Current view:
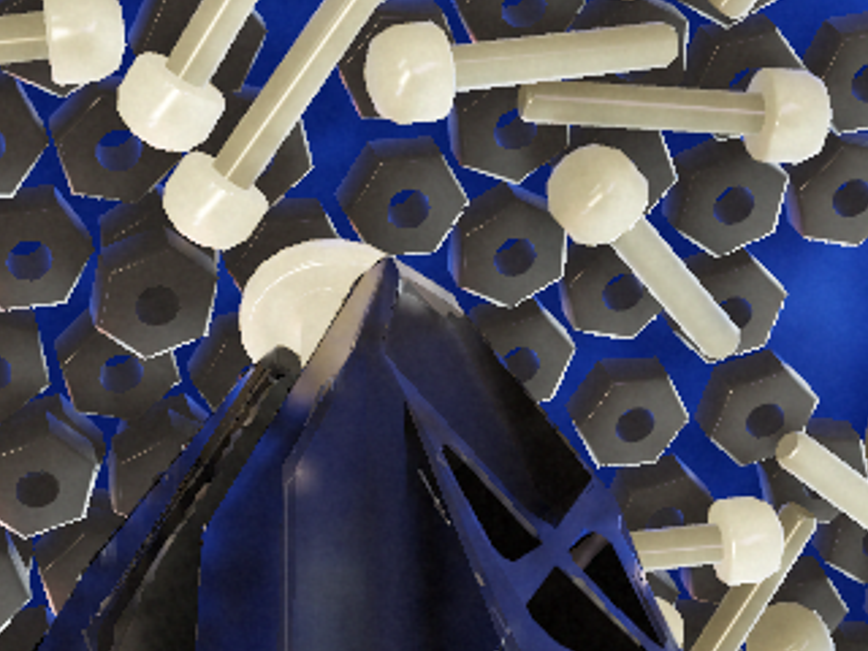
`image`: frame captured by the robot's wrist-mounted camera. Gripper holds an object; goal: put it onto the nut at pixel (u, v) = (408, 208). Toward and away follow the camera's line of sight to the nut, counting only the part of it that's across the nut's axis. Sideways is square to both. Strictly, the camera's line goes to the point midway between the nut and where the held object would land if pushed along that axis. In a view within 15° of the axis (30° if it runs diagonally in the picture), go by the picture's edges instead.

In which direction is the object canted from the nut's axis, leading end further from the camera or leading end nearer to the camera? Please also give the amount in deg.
nearer, 4°
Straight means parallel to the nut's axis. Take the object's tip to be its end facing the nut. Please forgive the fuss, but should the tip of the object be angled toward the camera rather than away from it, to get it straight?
No
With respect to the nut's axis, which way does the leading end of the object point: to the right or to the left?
right
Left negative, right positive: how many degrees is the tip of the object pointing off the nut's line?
16°
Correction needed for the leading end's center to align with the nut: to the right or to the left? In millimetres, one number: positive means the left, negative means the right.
-7
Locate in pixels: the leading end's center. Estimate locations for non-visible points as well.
[332, 311]
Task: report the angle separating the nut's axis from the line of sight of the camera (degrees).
31°
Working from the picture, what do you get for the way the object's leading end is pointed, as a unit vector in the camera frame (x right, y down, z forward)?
[0.04, -0.64, 0.77]
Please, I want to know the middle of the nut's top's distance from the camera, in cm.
15.2 cm
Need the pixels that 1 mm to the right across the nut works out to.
15.2
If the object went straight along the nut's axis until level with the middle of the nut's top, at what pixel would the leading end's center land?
[308, 258]
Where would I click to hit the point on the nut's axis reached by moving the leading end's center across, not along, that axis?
[436, 260]
